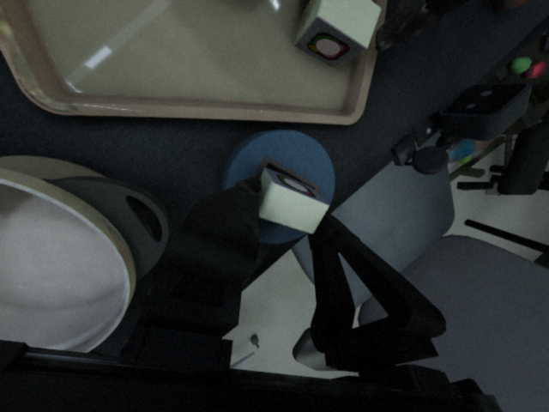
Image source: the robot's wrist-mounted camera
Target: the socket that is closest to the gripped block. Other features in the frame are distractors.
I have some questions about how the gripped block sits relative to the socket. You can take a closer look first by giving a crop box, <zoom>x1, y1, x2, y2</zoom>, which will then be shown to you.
<zoom>220, 130, 350, 260</zoom>
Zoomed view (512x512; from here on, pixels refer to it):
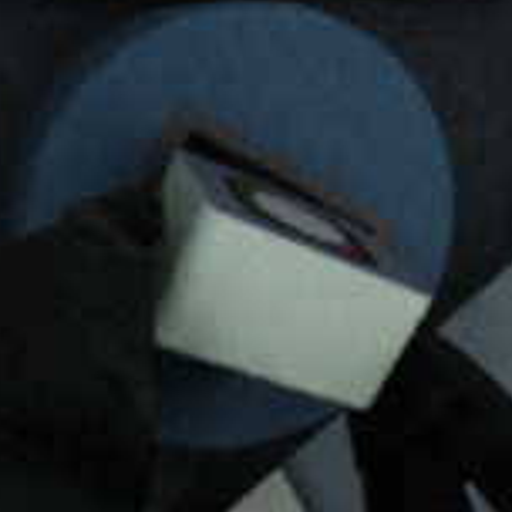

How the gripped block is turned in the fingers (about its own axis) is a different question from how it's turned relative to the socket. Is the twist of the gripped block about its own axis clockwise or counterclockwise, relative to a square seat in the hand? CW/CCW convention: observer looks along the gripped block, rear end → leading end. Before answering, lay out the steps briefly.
Across its leading end, its midline runs from (221, 288) to (271, 185)
Square in the fingers, that would run from (218, 287) to (275, 187)
So it's rolled about 4° counterclockwise
Answer: Counterclockwise

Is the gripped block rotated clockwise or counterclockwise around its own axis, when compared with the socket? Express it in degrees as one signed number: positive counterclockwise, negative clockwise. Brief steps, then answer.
Across its leading end, its midline runs from (221, 288) to (271, 185)
Matched to the socket, that would run from (217, 286) to (276, 187)
So it's rolled about 5° counterclockwise
Answer: 5

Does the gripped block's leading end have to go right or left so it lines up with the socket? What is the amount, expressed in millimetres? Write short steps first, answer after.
Leading end at (246, 238), socket at (255, 246)
Gap along the axis ≈ 3.8 mm
Pushed straight in, it lands at (239, 233)
Its miss has a component of 16.5 px left
Scale that way ≈ 5.06 px/mm
Offset = 16.5 / 5.06 = 3.3 mm
Answer: Right, 3.3 mm

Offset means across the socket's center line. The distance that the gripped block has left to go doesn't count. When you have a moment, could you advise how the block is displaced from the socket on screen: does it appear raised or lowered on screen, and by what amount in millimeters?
Raised, 2.8 mm

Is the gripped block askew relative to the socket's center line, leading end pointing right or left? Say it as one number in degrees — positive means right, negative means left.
9

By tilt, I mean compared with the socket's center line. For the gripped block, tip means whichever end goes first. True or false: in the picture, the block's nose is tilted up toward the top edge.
True

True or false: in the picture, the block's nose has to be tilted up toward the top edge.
False

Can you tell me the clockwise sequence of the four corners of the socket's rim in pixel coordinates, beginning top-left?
(192, 127), (377, 228), (309, 348), (122, 265)

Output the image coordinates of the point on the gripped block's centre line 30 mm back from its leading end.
(285, 305)

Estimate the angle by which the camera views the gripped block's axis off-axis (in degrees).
22°

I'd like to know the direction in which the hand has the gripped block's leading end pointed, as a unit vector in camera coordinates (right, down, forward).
[-0.15, -0.40, 0.90]
